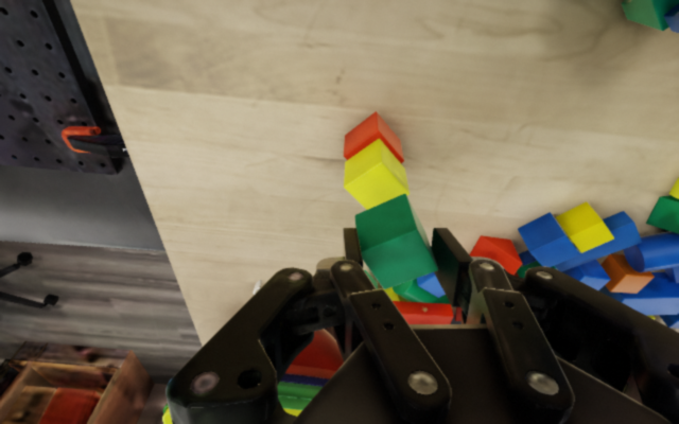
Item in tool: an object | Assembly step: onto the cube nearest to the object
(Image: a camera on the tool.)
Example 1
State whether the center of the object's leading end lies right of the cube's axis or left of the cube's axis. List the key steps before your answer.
Leading end at (390,223), cube at (376,191)
Gap along the axis ≈ 29.6 mm
Pushed straight on, it lands at (387,190)
Its miss has a component of 10.3 px right
Scale that way ≈ 1.66 px/mm
Offset = 10.3 / 1.66 = 6.2 mm
=> right
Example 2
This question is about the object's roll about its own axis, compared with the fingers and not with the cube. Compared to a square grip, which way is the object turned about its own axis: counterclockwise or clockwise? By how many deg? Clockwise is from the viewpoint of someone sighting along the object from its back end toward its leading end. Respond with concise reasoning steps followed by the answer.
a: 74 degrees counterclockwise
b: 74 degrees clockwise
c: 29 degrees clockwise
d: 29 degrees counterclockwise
Across its leading end, its midline runs from (366,233) to (415,212)
Square in the fingers, that would run from (363,223) to (417,223)
So it's rolled about 29° counterclockwise
=> d
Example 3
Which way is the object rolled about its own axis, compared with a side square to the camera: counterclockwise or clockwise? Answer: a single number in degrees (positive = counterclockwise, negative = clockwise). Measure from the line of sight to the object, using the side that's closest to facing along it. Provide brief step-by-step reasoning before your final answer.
Across its leading end, its midline runs from (366,233) to (415,212)
Square to the camera, that would run from (364,228) to (417,217)
So it's rolled about 13° counterclockwise
=> 13
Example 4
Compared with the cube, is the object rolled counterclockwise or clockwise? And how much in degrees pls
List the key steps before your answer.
Across its leading end, its midline runs from (366,233) to (415,212)
Matched to the cube, that would run from (369,236) to (413,208)
So it's rolled about 12° clockwise
=> clockwise, 12 degrees
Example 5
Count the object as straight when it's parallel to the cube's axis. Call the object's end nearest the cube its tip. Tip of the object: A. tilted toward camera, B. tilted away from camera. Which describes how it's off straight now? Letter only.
B
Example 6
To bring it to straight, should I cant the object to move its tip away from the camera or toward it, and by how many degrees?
Tip toward the camera, 3°
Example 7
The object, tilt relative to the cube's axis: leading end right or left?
left
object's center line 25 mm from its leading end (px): (398,256)
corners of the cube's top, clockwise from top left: (342,187), (381,161), (410,194), (372,216)
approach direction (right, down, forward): [0.05, -0.65, 0.76]
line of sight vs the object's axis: 40 degrees
